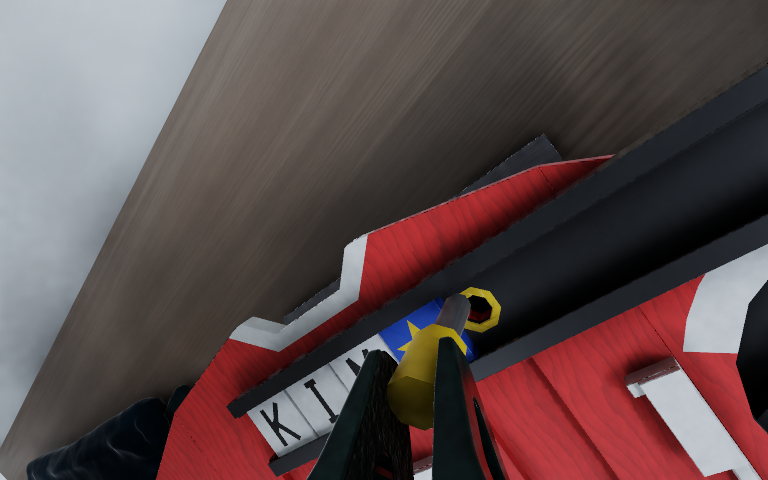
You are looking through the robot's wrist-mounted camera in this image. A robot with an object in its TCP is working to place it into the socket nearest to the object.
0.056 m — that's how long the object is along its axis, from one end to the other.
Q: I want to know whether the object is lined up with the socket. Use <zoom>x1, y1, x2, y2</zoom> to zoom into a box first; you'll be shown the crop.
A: <zoom>390, 240, 520, 370</zoom>
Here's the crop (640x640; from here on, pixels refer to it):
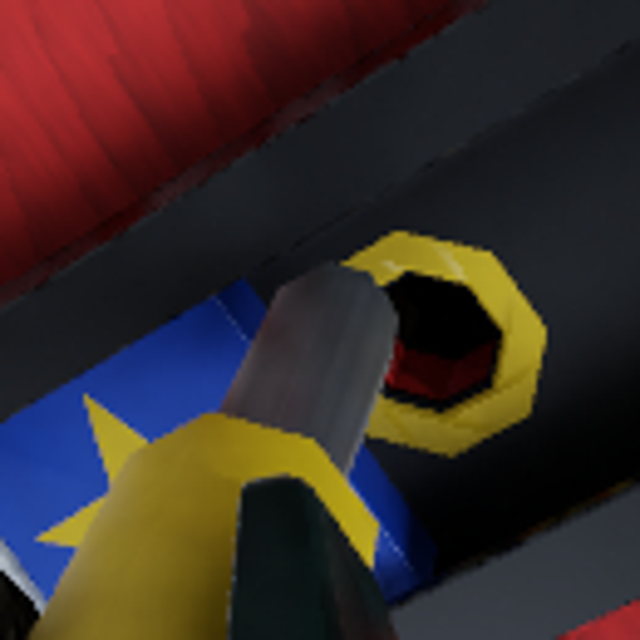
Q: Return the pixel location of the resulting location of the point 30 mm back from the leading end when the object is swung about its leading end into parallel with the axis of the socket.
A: (257, 485)
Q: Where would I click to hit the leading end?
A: (342, 306)
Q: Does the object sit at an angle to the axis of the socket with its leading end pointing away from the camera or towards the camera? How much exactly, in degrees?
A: Towards, 6.3°
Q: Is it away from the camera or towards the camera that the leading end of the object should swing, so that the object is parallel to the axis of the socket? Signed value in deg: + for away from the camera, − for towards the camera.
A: 6.3
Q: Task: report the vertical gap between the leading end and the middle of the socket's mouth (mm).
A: 11 mm
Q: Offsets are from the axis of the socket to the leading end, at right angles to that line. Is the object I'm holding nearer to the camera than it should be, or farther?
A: It's nearer than it should be.
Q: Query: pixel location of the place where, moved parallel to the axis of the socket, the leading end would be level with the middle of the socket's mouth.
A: (367, 254)
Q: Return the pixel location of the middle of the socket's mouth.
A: (424, 344)
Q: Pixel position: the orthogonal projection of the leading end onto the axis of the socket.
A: (403, 402)
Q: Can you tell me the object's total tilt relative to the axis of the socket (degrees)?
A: 6.4°
